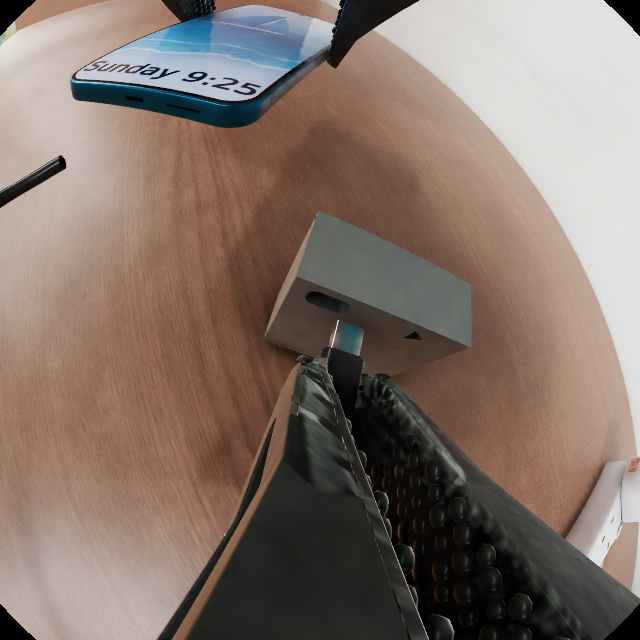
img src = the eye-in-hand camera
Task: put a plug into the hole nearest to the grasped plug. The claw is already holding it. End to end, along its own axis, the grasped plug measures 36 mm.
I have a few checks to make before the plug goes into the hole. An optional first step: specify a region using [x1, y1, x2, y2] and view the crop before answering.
[280, 270, 440, 430]
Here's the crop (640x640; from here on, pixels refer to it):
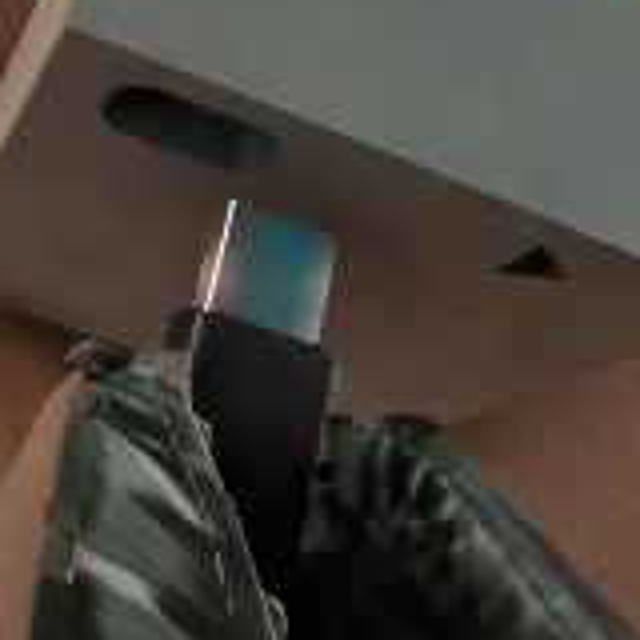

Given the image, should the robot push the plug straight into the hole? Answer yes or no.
No. Swing the plug's rear end 2.4° toward the camera, pivoting on its leading end. Shift the plug 7 mm left and 3 mm toward the camera. Then guide it straight in.

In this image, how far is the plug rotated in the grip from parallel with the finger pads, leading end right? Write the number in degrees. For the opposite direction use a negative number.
0.5

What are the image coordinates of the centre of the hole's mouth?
(193, 132)

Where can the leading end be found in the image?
(278, 221)

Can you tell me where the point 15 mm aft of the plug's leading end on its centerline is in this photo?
(227, 446)

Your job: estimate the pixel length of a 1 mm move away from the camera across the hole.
7.5

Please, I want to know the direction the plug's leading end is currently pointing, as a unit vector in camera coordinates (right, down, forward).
[0.24, -0.89, 0.38]

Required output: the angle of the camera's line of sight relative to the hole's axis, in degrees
61.6°

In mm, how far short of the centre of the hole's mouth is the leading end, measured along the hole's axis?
3 mm

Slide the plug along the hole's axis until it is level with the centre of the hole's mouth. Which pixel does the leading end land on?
(288, 175)
